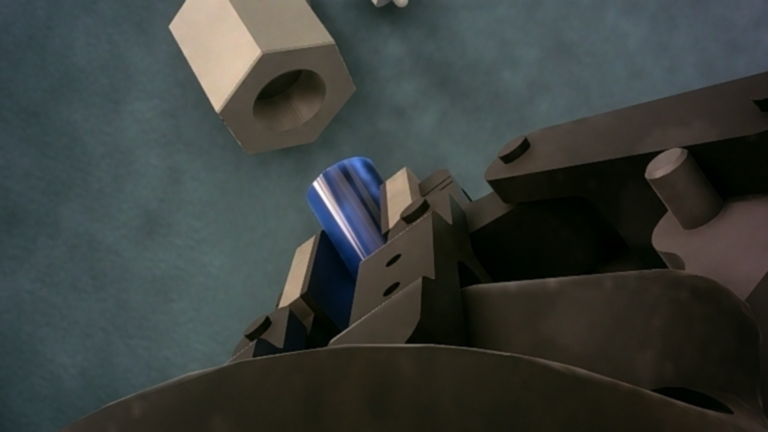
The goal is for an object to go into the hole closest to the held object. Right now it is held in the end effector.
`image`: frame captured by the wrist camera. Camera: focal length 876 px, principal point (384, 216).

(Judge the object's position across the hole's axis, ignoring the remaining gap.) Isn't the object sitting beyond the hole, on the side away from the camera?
No
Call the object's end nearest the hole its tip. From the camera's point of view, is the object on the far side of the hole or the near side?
The near side
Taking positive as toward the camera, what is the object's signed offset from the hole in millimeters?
+5.0 mm
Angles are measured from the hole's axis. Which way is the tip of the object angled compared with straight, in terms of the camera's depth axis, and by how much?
Toward the camera, 7.0°
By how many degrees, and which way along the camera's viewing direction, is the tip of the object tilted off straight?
7.0° toward the camera
